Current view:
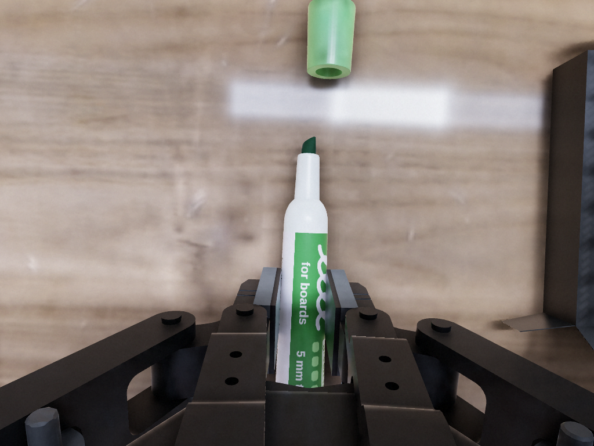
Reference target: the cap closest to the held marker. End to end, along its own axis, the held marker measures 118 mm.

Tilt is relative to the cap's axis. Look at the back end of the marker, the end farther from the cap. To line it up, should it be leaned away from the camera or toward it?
Away

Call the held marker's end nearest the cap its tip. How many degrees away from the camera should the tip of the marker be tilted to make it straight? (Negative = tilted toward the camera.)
-1.7°

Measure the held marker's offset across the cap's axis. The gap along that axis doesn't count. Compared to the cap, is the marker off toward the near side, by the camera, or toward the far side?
Toward the far side, 2.6 mm.

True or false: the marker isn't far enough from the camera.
False

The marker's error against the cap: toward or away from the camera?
Away

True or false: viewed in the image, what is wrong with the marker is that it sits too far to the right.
False

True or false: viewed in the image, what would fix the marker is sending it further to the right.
True

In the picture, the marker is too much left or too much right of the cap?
Too much left
